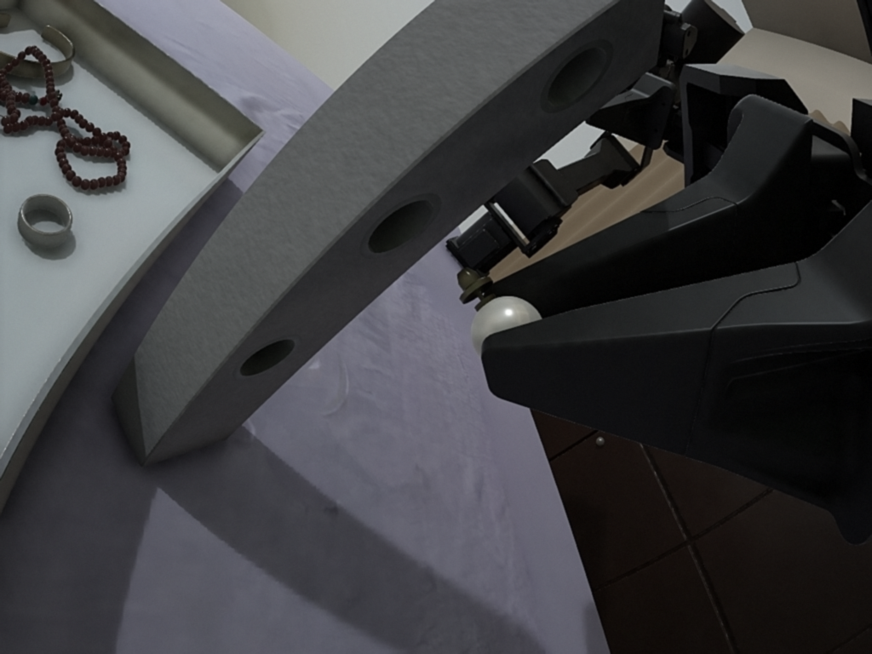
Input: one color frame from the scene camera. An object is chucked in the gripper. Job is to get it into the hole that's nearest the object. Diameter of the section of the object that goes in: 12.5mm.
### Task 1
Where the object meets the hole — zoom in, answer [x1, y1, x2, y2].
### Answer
[300, 110, 560, 370]
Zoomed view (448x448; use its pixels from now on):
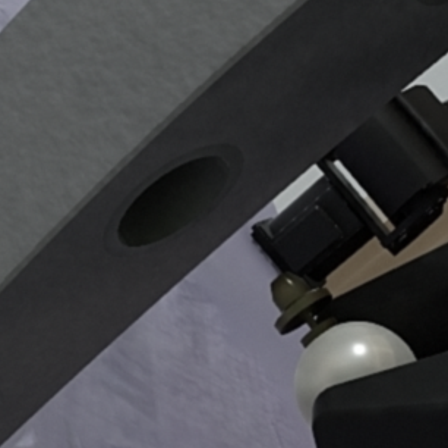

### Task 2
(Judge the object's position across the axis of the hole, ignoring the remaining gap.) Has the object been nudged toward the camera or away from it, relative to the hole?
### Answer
Toward it

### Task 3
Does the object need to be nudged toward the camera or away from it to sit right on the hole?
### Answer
Away from it

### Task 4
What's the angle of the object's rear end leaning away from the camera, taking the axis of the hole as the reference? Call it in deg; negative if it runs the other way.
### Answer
-0.4

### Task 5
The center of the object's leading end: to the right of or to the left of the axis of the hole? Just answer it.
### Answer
Right

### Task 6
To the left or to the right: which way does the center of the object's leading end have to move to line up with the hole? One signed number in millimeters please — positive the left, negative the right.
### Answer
4.1

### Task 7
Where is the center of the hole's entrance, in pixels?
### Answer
[174, 202]

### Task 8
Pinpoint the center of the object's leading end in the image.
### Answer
[278, 277]

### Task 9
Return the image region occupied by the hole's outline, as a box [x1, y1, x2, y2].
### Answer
[118, 155, 230, 246]

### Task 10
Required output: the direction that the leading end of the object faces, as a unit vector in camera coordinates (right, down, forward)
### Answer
[-0.56, -0.80, 0.19]

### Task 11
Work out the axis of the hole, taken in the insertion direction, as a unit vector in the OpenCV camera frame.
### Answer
[-0.57, -0.80, 0.18]

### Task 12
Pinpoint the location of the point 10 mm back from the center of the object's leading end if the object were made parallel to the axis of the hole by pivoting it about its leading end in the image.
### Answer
[335, 354]

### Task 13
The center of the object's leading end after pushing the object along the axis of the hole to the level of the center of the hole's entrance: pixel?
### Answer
[199, 173]
